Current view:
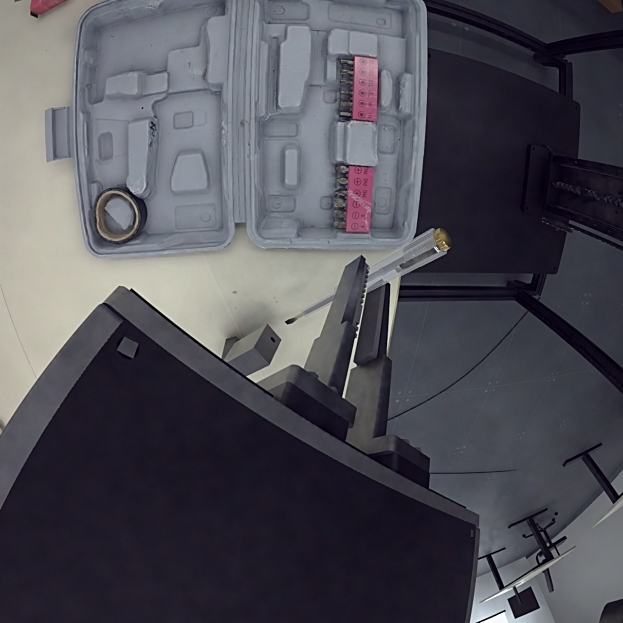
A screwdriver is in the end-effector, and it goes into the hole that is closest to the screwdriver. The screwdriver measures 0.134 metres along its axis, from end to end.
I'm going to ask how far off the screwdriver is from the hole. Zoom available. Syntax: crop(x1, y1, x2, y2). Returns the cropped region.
crop(230, 270, 330, 370)
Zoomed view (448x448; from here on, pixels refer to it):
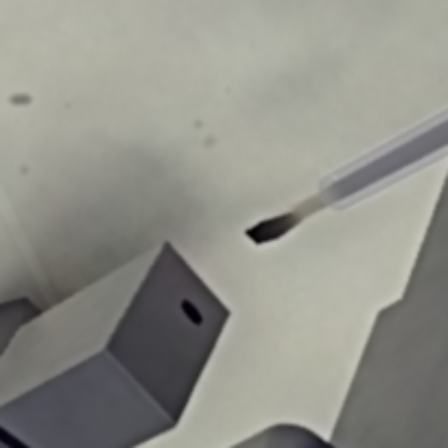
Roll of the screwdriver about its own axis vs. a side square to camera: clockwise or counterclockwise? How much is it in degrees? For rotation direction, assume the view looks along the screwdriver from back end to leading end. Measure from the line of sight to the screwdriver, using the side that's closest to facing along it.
Hard to tell from this view: probably between 7.0° clockwise and 27.0° counterclockwise. I'd look again from closer, or from another side.
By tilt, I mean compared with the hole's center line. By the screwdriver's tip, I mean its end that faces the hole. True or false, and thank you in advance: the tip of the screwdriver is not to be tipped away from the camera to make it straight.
True
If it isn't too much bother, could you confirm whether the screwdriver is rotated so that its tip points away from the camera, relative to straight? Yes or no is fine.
Yes
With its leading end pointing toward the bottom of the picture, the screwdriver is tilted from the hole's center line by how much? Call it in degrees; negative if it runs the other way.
-1.1
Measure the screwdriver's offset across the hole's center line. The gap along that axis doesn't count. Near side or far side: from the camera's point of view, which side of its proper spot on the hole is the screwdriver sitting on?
Far side
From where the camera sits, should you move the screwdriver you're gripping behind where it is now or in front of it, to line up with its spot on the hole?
In front
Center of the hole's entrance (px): (191, 312)
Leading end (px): (251, 237)
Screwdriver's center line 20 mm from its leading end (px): (322, 199)
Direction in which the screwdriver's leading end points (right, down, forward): [-0.60, 0.32, 0.74]
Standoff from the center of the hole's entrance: 15.8 mm
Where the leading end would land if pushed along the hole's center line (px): (182, 276)
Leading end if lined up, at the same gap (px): (261, 274)
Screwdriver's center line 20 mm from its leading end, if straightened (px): (345, 184)
